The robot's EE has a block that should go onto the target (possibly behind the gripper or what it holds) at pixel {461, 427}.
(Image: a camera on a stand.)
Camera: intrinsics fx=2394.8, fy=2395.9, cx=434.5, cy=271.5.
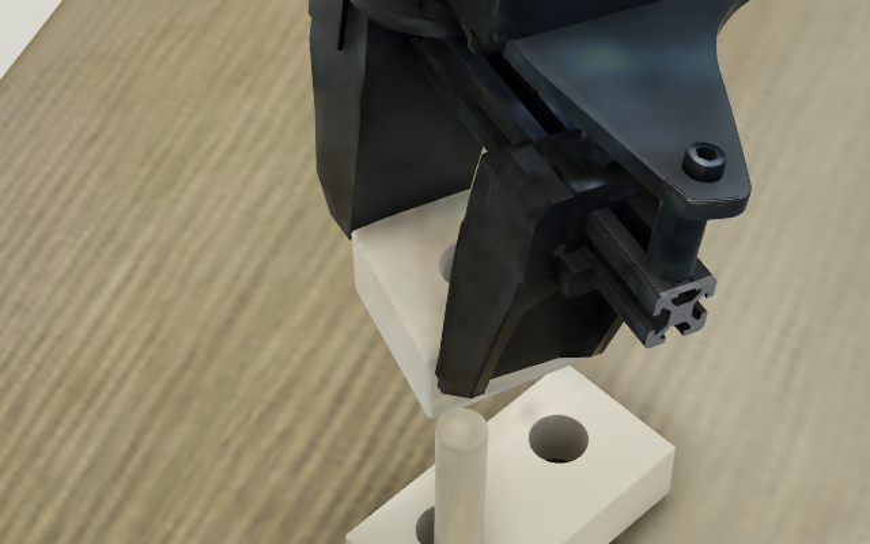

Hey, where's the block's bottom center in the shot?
(473, 323)
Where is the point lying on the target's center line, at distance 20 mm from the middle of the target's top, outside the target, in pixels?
(463, 356)
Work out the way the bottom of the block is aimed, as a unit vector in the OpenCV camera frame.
[0.03, 0.64, 0.77]
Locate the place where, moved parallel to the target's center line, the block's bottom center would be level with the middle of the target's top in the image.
(469, 441)
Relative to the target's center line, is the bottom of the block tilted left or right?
right
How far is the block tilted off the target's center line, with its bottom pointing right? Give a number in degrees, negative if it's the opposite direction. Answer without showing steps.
+2
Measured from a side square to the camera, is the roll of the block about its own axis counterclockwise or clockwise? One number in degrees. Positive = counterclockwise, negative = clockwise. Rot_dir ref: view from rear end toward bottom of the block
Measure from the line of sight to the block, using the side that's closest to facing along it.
+24
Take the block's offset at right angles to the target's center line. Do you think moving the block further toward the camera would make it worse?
Yes
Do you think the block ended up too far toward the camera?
Yes
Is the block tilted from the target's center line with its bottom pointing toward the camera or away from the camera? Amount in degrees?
0°
